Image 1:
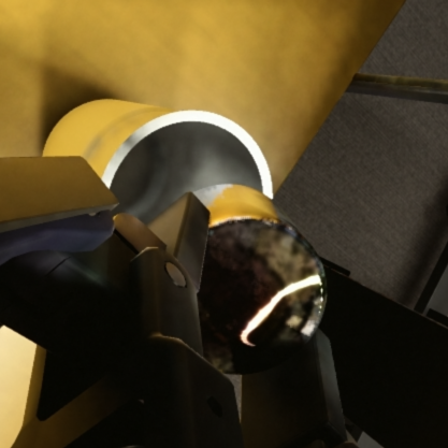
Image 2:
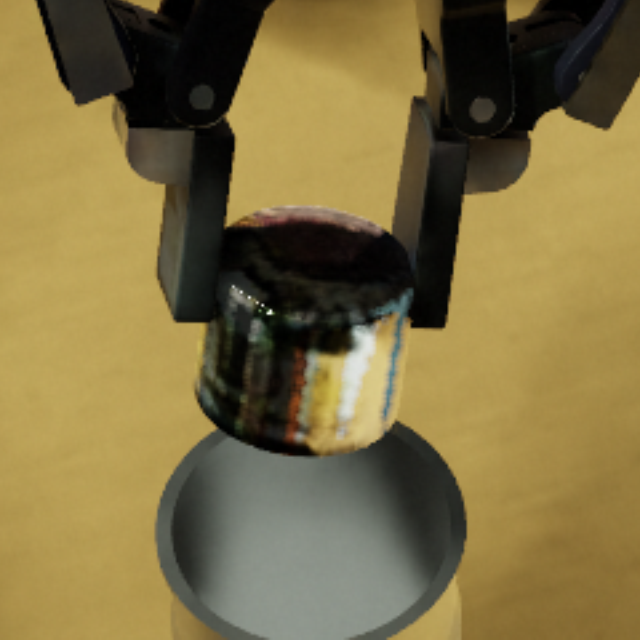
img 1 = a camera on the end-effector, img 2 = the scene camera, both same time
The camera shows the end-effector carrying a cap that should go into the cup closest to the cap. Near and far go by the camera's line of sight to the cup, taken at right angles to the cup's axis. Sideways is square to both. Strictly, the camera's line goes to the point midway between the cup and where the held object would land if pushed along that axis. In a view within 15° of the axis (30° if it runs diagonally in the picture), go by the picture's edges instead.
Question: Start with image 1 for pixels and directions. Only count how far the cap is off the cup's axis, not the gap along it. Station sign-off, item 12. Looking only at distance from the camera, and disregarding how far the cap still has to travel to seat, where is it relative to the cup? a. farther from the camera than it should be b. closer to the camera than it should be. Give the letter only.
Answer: b
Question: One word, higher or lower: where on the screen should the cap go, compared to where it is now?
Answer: higher
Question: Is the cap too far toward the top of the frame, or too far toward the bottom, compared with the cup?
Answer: Too far toward the bottom
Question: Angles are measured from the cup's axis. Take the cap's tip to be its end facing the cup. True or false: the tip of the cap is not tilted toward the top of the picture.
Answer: False
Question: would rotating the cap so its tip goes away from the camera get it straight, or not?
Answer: no
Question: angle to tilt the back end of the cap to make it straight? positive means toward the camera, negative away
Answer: -14.8°
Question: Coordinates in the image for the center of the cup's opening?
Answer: (187, 207)
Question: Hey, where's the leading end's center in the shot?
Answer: (224, 254)
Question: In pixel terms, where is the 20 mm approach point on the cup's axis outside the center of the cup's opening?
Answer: (217, 222)
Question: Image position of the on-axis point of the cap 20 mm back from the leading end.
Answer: (236, 284)
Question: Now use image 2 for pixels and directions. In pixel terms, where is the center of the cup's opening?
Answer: (310, 529)
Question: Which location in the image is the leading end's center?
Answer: (295, 396)
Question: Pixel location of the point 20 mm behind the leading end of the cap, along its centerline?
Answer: (307, 306)
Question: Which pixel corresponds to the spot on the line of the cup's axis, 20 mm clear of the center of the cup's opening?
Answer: (307, 465)
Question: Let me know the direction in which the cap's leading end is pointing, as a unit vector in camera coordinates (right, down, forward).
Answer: [-0.11, 0.85, 0.52]
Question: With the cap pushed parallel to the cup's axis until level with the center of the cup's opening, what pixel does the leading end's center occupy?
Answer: (302, 501)
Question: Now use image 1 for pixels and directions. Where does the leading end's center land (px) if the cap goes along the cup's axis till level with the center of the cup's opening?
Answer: (174, 224)
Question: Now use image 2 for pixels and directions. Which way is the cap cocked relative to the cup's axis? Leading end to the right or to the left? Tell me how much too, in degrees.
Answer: 8.7° left
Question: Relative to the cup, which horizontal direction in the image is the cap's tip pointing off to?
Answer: Left
